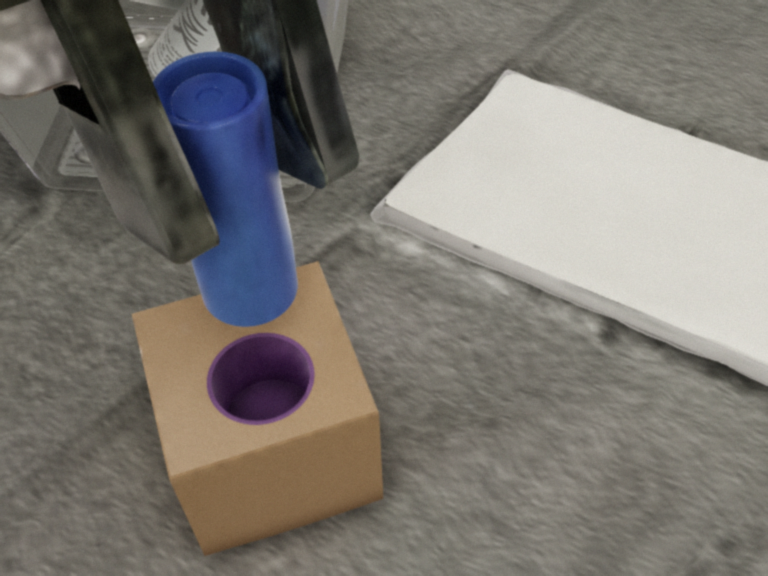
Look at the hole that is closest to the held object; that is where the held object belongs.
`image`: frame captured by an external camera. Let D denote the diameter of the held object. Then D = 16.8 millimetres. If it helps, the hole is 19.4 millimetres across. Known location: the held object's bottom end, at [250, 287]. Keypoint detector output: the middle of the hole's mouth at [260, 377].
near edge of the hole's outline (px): [270, 418]
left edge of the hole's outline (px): [212, 388]
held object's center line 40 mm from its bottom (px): [213, 113]
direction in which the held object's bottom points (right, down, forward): [0.01, 0.61, 0.80]
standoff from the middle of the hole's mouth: 28 mm
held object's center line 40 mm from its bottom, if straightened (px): [211, 113]
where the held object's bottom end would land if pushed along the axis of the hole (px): [269, 374]
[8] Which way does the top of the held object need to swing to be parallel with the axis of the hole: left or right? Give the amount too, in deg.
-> left, 0.4°
